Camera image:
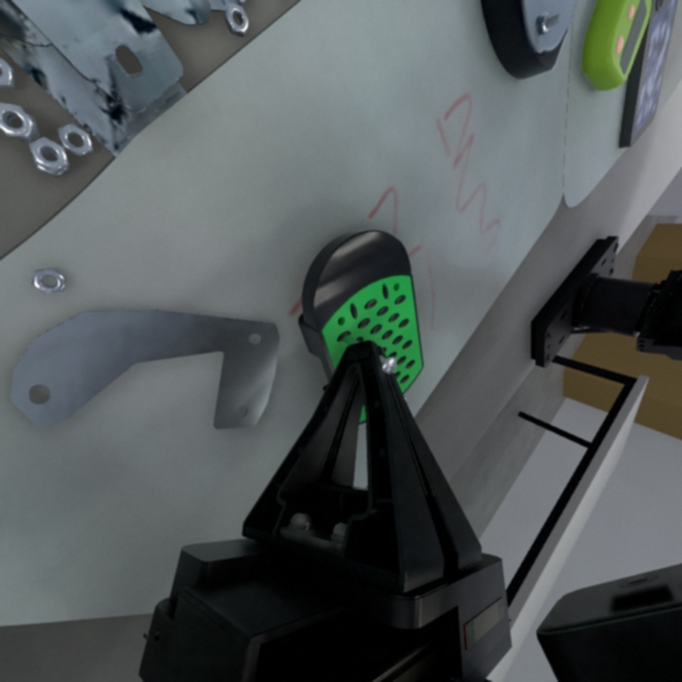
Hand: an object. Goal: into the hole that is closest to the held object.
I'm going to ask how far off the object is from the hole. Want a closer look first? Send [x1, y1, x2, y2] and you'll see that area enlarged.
[300, 300, 400, 400]
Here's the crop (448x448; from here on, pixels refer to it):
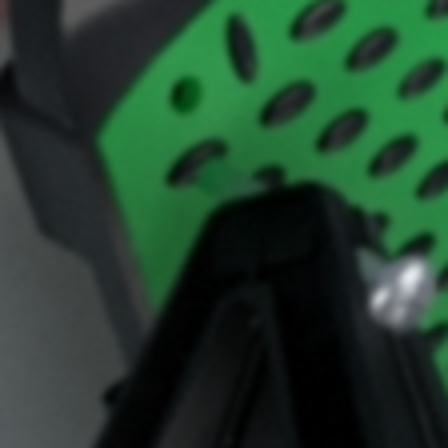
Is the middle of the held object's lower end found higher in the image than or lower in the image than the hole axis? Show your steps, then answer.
Leading end at (211, 174), hole at (186, 95)
Gap along the axis ≈ 4.5 mm
Pushed straight in, it lands at (185, 162)
Its miss has a component of 61.1 px down in the image
Scale that way ≈ 9.39 px/mm
Offset = 61.1 / 9.39 = 6.5 mm
Final answer: Lower
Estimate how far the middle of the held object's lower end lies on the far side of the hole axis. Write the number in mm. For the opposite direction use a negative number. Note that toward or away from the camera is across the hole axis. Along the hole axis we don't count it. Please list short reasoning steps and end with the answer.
Leading end at (211, 174), hole at (186, 95)
Gap along the axis ≈ 4.5 mm
Pushed straight in, it lands at (185, 162)
Its miss has a component of 26.1 px away from the camera
Scale that way ≈ 7.04 px/mm
Offset = 26.1 / 7.04 = 3.7 mm
Final answer: 3.7
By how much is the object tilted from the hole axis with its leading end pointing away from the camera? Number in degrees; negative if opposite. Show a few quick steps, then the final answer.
If it were straight, the object would be seen about 43° from end-on
It's seen about 43° from end-on
Its tail end leans 43 - 43 = 0°
Final answer: 0
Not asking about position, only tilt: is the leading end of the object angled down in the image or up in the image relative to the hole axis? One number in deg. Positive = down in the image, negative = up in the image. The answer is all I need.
-5
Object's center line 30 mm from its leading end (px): (404, 299)
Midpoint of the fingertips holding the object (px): (294, 225)
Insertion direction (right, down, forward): [-0.61, -0.29, 0.74]
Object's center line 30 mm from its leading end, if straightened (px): (421, 272)
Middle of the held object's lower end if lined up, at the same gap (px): (212, 106)
